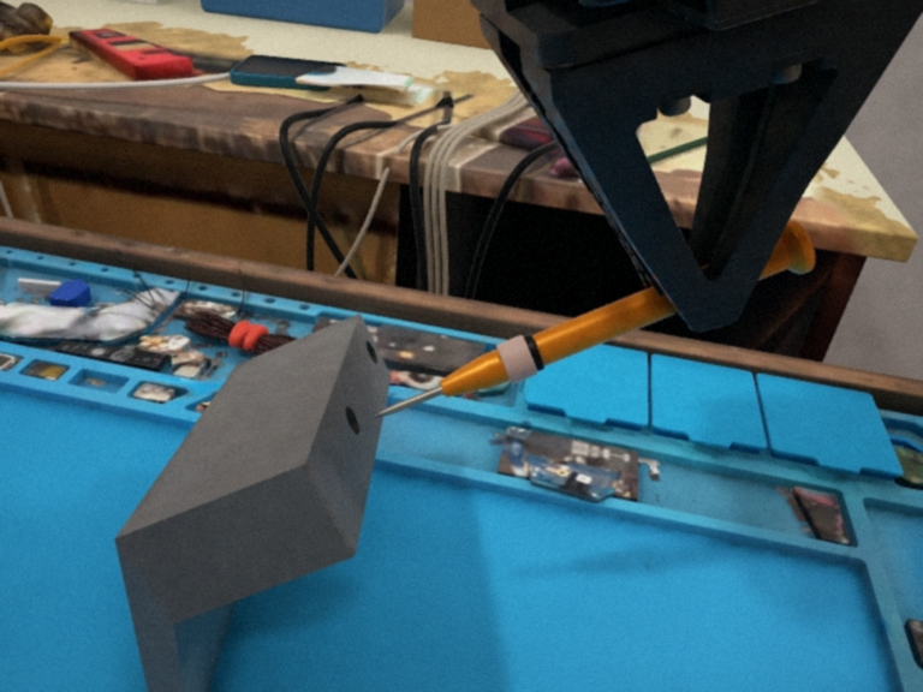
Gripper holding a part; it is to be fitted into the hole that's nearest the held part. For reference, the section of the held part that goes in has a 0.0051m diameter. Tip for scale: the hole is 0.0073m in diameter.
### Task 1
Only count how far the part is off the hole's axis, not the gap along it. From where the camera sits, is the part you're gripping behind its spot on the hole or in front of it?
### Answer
Behind
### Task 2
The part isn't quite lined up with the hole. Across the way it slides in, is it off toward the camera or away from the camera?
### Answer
away
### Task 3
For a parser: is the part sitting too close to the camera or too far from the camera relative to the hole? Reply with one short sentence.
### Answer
It is too far from the camera.
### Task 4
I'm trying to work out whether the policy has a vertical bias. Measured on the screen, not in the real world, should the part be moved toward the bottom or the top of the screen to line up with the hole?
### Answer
Top
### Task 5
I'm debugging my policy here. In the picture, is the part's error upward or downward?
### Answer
Downward
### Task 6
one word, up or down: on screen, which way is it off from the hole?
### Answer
down
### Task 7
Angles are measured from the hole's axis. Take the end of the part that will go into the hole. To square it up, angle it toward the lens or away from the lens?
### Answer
Away from the lens
